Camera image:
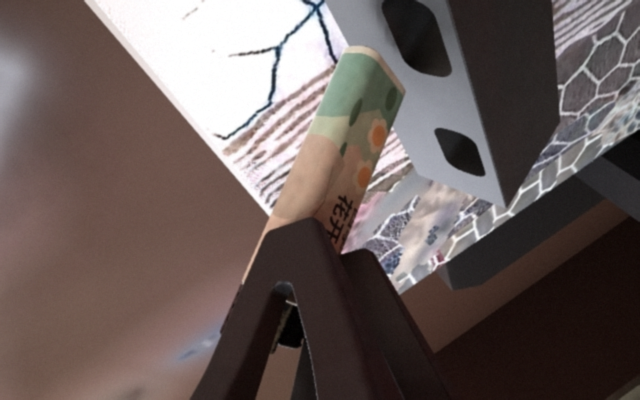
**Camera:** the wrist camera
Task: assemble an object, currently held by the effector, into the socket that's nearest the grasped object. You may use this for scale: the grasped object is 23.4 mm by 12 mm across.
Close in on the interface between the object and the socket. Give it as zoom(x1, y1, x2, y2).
zoom(200, 0, 530, 330)
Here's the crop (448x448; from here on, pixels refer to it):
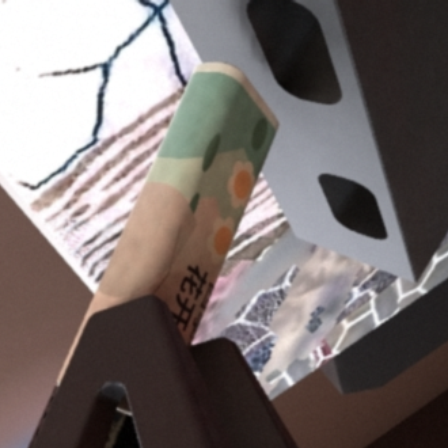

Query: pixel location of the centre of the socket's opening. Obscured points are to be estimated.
[295, 54]

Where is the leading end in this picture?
[239, 95]

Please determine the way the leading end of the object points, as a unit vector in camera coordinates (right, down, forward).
[0.38, -0.91, 0.18]

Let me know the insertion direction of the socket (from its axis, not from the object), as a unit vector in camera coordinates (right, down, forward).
[0.57, -0.80, 0.17]

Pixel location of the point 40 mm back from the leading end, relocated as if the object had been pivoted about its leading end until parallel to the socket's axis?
[127, 250]

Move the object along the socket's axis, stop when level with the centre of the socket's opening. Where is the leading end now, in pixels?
[274, 46]

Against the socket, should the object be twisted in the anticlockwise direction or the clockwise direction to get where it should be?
clockwise

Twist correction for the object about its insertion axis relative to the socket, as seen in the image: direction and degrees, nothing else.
clockwise 4°

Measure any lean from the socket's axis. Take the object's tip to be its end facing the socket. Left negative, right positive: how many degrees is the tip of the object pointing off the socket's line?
-12°

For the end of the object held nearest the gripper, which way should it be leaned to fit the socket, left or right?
left

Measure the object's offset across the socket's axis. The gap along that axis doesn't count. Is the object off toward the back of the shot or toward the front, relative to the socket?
Toward the back
